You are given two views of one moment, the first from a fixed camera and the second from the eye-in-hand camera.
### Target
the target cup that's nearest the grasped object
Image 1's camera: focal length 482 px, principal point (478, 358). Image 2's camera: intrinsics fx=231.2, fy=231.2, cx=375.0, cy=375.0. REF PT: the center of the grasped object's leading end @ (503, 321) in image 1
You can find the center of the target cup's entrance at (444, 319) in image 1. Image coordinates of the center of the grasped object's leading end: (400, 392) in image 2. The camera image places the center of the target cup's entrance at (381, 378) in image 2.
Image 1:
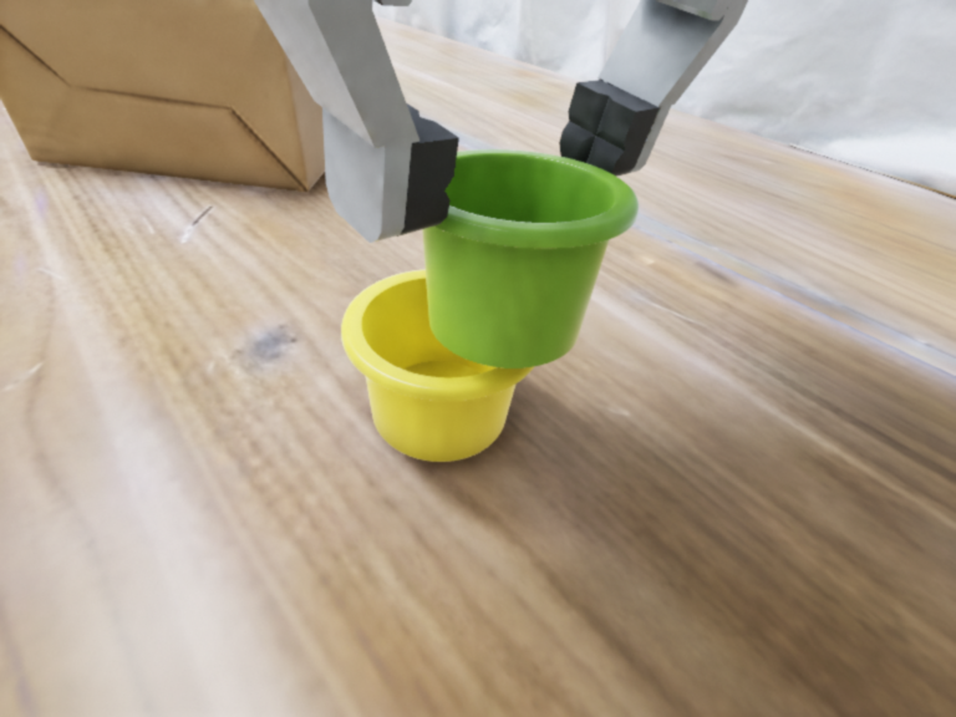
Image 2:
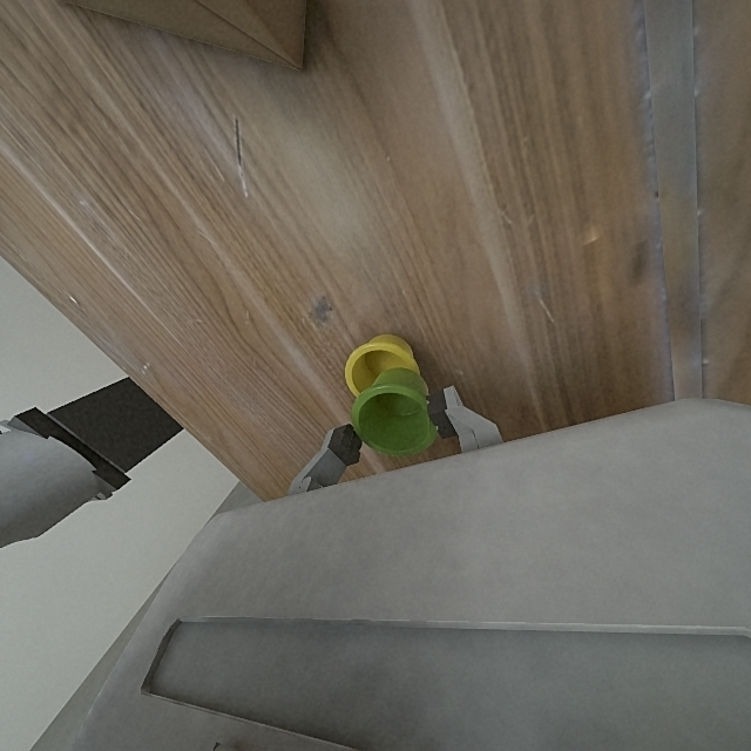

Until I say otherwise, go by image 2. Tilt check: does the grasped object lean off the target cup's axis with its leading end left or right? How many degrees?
2° right
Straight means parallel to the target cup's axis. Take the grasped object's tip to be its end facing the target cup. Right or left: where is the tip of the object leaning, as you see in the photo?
right
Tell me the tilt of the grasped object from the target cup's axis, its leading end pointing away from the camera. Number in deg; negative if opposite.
+3
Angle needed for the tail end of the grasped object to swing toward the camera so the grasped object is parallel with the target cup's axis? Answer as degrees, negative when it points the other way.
-3
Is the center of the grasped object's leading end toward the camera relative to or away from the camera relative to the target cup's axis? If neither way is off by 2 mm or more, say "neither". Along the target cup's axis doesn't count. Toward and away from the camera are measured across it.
away
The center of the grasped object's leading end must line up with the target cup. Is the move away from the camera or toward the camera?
toward
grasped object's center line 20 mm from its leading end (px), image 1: (512, 252)
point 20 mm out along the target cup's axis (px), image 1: (448, 255)
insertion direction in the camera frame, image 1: [-0.09, 0.75, 0.66]
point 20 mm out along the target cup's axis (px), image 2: (376, 394)
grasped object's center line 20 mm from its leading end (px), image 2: (396, 408)
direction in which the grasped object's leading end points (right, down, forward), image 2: [0.20, -0.44, 0.88]
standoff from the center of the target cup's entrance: 4.1 mm
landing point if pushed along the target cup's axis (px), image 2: (400, 389)
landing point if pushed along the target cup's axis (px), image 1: (502, 333)
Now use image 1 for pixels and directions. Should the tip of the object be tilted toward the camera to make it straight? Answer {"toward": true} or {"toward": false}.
{"toward": false}
